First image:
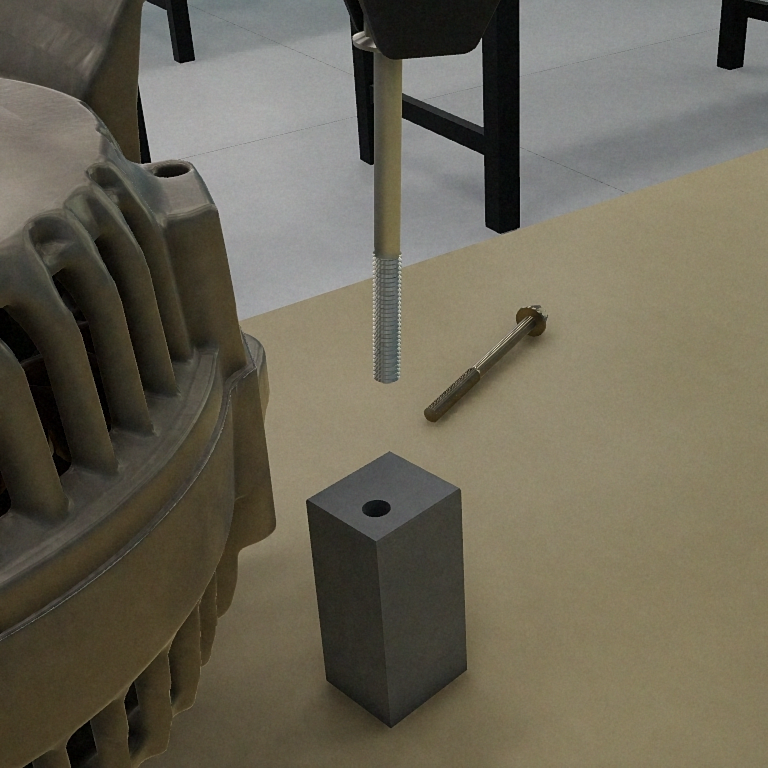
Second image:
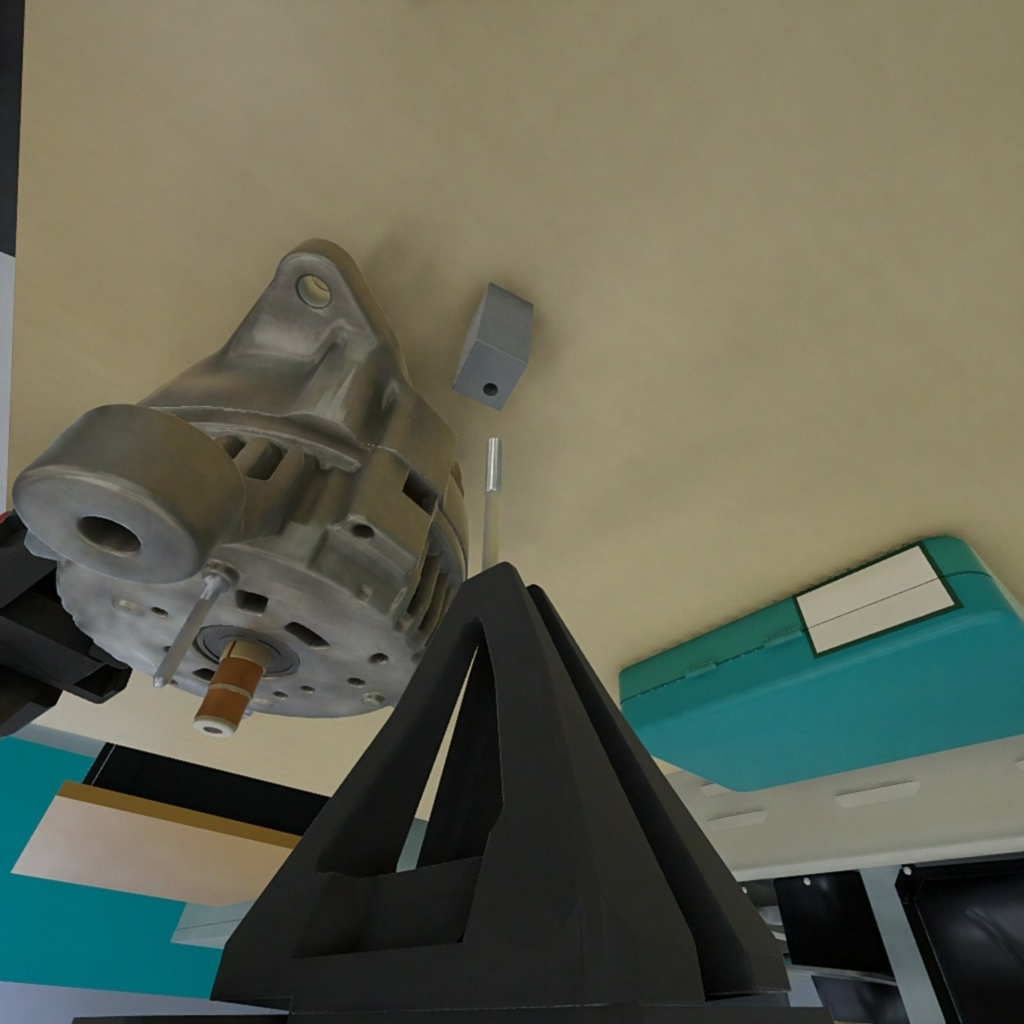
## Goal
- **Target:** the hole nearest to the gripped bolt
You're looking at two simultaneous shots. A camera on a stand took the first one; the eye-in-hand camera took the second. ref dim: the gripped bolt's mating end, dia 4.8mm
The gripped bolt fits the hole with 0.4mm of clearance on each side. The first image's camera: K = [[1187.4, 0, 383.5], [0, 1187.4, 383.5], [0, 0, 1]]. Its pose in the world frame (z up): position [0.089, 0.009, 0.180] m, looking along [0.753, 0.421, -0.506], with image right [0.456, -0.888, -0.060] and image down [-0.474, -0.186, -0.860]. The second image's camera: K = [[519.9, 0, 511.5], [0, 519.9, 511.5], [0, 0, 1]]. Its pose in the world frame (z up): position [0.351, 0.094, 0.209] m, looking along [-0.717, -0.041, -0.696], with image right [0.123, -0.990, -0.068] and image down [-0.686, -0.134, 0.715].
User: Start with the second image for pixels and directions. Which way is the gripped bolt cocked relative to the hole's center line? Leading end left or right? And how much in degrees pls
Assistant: left, 4 degrees
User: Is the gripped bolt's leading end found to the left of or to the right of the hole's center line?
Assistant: right
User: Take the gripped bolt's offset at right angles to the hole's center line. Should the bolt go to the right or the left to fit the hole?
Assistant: It should go to the left.
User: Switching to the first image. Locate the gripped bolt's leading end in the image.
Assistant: (386, 379)
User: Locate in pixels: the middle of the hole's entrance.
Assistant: (376, 508)
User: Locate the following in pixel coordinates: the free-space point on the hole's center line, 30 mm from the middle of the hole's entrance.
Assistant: (365, 370)
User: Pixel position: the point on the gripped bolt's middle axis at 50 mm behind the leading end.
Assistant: (387, 98)
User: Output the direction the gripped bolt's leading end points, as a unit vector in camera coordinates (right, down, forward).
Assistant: [0.00, 0.85, 0.53]
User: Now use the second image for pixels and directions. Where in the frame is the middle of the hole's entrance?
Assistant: (490, 389)
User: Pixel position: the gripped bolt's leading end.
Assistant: (494, 442)
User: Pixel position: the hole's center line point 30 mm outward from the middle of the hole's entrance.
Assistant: (481, 441)
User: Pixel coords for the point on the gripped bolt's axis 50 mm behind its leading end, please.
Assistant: (490, 565)
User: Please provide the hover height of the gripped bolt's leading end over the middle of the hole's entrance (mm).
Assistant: 29 mm
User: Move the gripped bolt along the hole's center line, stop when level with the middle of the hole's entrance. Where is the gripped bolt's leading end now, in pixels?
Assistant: (502, 392)
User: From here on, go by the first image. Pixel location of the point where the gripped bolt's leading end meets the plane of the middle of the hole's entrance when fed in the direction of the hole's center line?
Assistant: (395, 514)
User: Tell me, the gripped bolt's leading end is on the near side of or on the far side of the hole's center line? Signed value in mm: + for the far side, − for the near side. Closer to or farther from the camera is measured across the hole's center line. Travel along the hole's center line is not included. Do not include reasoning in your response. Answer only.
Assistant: -2
